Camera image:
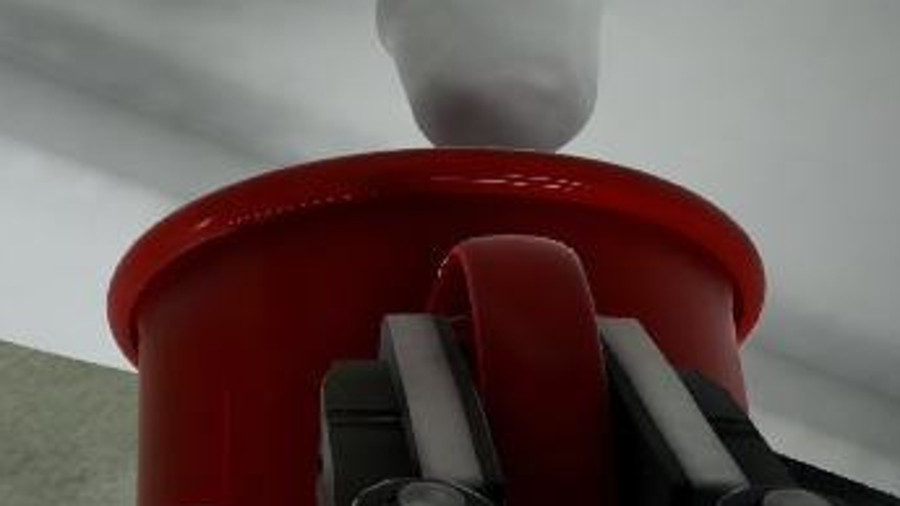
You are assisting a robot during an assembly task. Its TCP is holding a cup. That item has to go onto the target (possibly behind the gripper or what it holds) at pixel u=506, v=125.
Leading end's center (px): [422, 297]
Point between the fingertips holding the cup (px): [499, 404]
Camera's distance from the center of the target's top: 24.9 cm
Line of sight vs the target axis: 52°
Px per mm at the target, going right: 6.6
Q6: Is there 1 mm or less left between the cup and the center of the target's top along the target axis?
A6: No
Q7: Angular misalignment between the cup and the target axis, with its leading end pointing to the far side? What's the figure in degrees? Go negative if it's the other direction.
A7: -7
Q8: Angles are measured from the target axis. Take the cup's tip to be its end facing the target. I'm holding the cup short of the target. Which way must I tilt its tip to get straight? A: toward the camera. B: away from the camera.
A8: B
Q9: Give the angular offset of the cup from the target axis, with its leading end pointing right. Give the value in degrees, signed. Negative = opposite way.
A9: 1
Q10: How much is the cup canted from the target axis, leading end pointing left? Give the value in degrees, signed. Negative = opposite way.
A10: -1
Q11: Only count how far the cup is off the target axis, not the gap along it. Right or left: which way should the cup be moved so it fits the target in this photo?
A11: right
